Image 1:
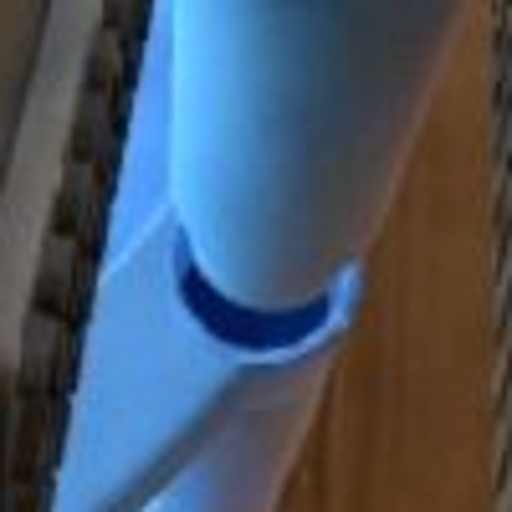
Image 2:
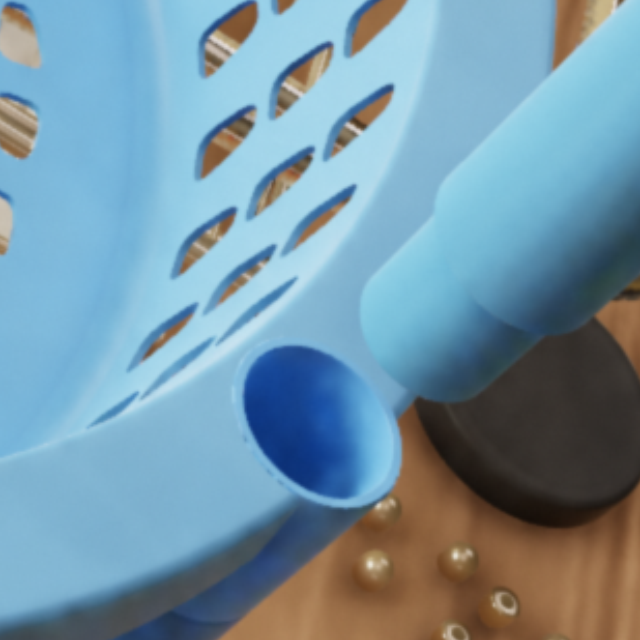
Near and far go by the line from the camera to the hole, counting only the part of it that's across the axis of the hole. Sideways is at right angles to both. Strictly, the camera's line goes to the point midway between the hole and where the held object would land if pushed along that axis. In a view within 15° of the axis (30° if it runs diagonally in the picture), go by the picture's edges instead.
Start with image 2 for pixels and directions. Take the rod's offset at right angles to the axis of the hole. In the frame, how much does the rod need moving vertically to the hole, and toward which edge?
1.1 mm, toward the top edge

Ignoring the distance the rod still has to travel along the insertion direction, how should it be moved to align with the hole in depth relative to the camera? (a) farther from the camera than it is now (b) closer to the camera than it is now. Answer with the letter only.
a

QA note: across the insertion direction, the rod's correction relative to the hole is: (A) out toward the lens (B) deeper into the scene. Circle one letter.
B

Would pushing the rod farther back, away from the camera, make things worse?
No
